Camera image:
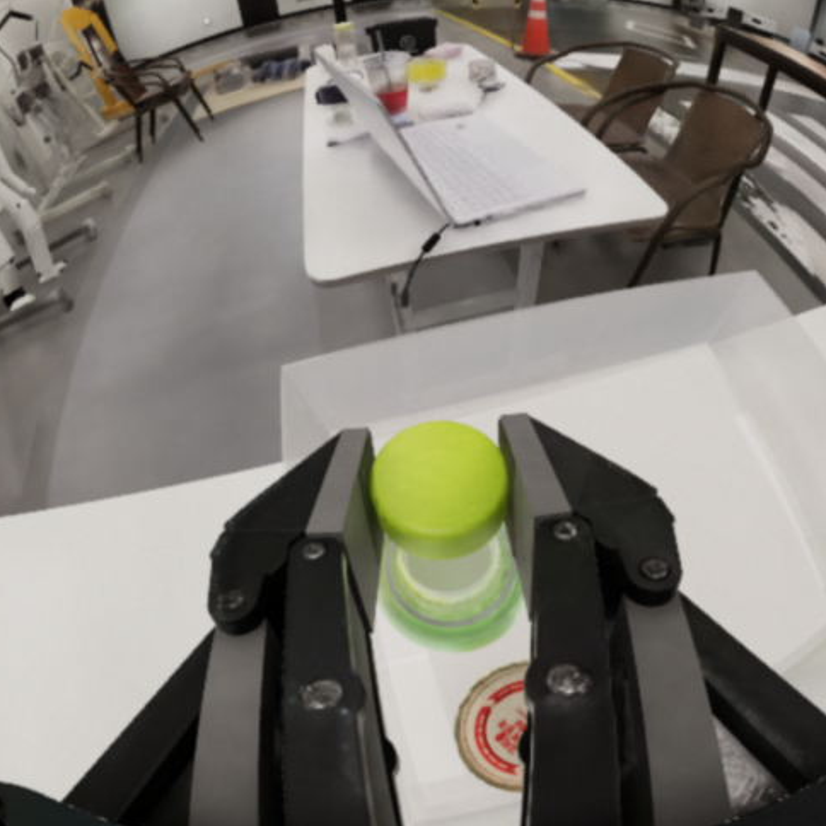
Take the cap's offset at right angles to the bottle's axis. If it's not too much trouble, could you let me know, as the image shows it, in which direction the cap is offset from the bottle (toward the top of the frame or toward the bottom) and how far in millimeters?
Toward the top of the frame, 6.0 mm

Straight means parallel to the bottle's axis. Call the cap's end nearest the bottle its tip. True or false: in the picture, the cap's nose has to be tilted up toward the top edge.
True

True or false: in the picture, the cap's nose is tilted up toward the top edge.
False

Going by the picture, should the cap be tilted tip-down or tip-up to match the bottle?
tip-up
